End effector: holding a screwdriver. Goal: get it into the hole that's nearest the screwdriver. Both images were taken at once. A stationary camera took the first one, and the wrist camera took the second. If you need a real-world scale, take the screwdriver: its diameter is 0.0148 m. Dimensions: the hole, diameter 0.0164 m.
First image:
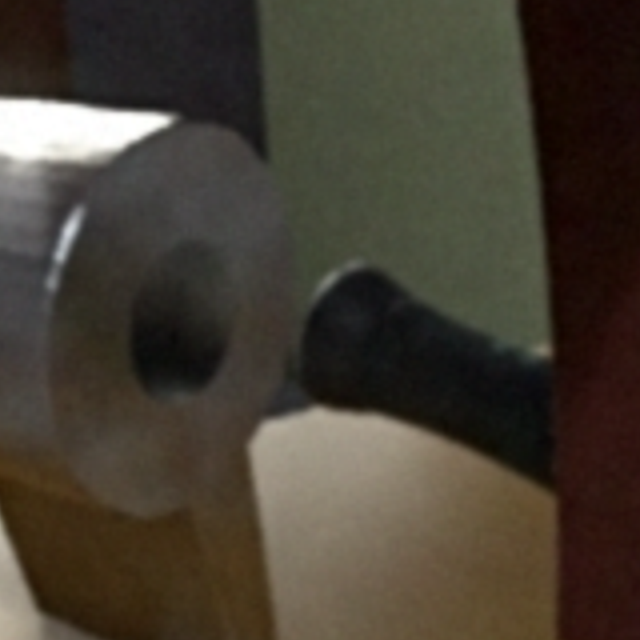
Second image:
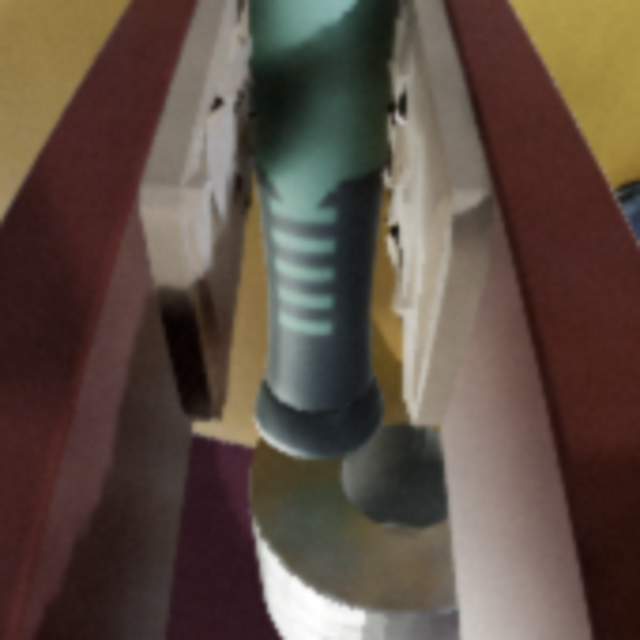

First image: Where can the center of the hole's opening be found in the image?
(184, 323)

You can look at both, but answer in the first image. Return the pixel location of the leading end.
(325, 327)

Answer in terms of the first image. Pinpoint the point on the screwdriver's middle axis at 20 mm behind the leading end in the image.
(495, 399)

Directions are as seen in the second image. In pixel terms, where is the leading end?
(319, 424)

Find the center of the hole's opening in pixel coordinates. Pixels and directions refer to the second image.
(407, 474)

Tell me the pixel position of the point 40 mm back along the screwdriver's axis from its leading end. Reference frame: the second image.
(322, 114)

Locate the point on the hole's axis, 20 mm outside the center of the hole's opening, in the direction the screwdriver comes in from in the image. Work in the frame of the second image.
(423, 381)

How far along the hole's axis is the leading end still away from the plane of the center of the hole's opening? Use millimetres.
9 mm

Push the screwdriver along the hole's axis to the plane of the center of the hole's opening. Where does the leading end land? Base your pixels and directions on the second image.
(319, 464)

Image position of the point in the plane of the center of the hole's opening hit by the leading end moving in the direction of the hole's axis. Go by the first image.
(251, 311)

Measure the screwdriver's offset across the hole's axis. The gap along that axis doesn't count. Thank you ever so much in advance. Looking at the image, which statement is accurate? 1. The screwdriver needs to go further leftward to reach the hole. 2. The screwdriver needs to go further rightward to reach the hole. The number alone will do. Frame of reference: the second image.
2

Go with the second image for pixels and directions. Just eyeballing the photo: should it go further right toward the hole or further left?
It should go further right.

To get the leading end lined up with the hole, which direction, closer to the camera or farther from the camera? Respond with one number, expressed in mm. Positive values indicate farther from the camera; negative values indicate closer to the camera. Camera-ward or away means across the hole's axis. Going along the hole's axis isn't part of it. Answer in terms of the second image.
-1

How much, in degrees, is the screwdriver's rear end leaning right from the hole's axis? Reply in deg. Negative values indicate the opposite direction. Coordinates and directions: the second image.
-0.7

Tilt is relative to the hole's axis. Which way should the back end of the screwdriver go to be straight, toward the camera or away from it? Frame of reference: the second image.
Toward the camera, by 9.1°.

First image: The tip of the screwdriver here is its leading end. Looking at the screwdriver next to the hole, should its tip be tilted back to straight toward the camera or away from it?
Its tip should be tilted back away from the camera.

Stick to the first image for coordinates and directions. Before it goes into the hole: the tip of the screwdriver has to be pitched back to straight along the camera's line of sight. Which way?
Away from the lens

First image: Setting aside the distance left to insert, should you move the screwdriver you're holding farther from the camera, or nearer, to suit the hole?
Nearer
